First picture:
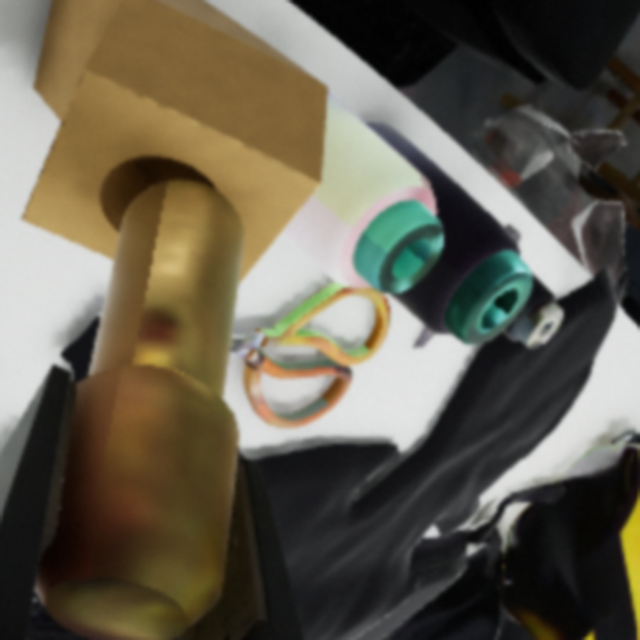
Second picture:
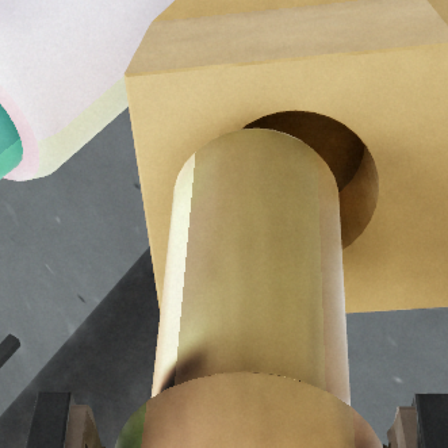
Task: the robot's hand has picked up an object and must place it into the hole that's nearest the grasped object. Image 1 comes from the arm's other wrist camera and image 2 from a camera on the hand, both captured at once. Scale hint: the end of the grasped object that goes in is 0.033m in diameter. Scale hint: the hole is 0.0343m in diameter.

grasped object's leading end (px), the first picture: [183, 229]
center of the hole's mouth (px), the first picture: [161, 206]
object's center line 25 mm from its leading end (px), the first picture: [174, 286]
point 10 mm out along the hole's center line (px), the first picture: [153, 231]
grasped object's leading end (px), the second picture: [255, 195]
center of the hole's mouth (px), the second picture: [294, 190]
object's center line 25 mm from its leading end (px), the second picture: [254, 270]
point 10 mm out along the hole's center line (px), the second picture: [295, 210]
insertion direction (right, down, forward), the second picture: [0.08, -0.38, 0.92]
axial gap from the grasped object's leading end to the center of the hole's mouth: 3.3 mm
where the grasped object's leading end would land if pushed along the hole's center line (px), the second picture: [256, 188]
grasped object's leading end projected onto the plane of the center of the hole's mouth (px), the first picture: [185, 221]
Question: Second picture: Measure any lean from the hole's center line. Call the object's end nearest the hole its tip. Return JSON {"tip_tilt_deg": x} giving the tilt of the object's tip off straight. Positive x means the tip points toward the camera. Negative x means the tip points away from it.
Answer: {"tip_tilt_deg": 10}
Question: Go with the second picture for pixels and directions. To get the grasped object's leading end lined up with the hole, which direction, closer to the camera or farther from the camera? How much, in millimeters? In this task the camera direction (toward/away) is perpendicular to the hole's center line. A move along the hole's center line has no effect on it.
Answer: 0.4 mm farther
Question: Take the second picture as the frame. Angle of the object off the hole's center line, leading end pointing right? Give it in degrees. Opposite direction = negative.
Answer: 0
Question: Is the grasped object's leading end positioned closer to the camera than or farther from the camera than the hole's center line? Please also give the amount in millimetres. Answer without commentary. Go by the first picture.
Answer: 2.6 mm farther
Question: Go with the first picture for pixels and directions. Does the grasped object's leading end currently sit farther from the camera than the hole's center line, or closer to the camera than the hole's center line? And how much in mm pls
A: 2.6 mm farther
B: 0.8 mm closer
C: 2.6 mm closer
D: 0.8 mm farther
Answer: A
